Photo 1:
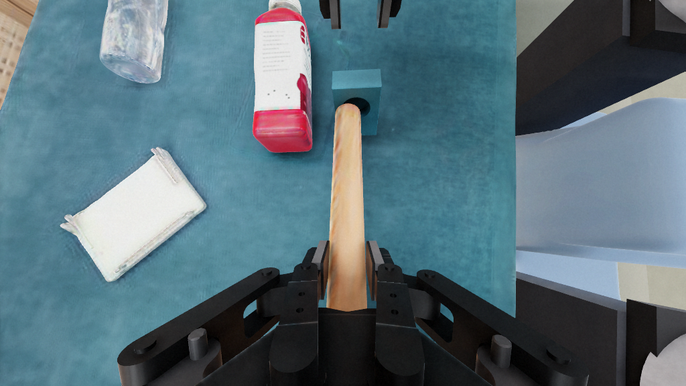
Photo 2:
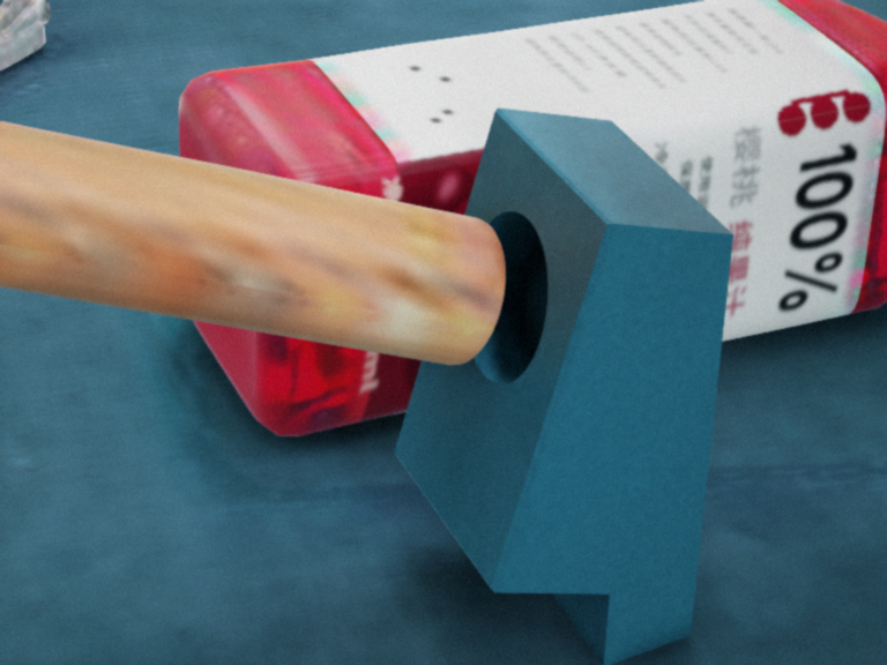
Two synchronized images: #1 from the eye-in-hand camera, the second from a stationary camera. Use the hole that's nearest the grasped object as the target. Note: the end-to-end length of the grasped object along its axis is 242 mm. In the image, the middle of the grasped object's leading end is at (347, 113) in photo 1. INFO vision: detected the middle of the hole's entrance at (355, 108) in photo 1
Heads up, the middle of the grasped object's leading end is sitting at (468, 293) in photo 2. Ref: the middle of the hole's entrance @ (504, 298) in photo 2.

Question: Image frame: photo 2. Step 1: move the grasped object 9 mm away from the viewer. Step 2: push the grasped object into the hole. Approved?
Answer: Not yet. That move goes the wrong way. Tilt the grasped object's rear end 5.6° toward the bottom of the picture and 3.0° away from the viewer, pivoting on its leading end. Move the grasped object 9 mm toward the viewer. Then push it straight in.
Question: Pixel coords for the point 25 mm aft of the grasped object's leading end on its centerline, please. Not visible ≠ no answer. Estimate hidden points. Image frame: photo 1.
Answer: (347, 130)
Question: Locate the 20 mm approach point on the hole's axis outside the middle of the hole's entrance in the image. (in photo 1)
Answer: (356, 124)
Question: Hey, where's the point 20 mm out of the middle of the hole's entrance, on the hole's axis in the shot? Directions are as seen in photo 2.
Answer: (399, 290)
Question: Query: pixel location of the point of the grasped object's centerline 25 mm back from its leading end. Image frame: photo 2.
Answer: (342, 269)
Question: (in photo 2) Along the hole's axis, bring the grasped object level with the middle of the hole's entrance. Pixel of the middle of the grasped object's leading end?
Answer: (479, 294)
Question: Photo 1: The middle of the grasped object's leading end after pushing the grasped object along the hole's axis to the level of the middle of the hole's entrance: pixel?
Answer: (347, 111)
